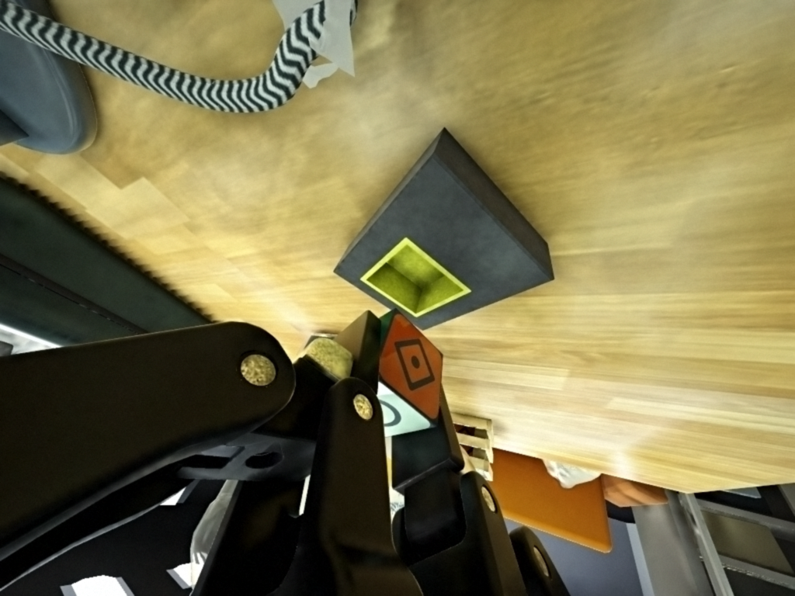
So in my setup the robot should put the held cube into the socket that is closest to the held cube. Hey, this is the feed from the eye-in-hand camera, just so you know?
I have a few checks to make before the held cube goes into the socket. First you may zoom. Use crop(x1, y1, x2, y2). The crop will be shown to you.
crop(290, 190, 540, 440)
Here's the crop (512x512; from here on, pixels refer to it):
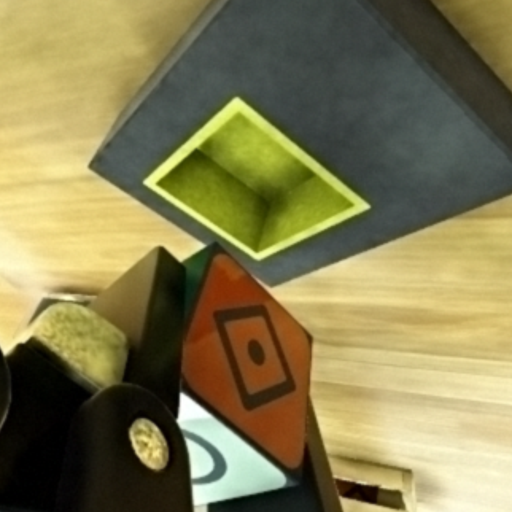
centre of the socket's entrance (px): [249, 194]
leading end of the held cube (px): [212, 317]
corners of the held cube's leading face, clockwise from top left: [117, 299], [216, 239], [313, 336], [210, 377]
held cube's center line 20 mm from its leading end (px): [187, 403]
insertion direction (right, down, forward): [0.26, -0.77, 0.59]
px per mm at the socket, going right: 4.6
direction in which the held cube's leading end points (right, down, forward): [0.21, -0.58, 0.79]
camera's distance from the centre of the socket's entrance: 10.4 cm
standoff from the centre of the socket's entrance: 25.7 mm
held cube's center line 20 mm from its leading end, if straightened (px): [183, 415]
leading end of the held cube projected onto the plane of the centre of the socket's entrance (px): [241, 221]

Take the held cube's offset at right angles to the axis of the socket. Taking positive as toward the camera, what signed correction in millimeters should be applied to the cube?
+10.4 mm

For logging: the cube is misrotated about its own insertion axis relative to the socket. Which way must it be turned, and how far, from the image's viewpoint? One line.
counterclockwise 6.4 degrees

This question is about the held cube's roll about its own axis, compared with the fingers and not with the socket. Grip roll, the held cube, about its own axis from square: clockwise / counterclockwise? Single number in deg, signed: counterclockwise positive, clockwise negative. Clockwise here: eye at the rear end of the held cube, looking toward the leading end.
-0.2

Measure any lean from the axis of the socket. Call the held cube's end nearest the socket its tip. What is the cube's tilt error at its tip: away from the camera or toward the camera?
The tip is off by 16.1° away from the camera.

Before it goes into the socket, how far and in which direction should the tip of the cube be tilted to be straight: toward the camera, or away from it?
16.1° toward the camera
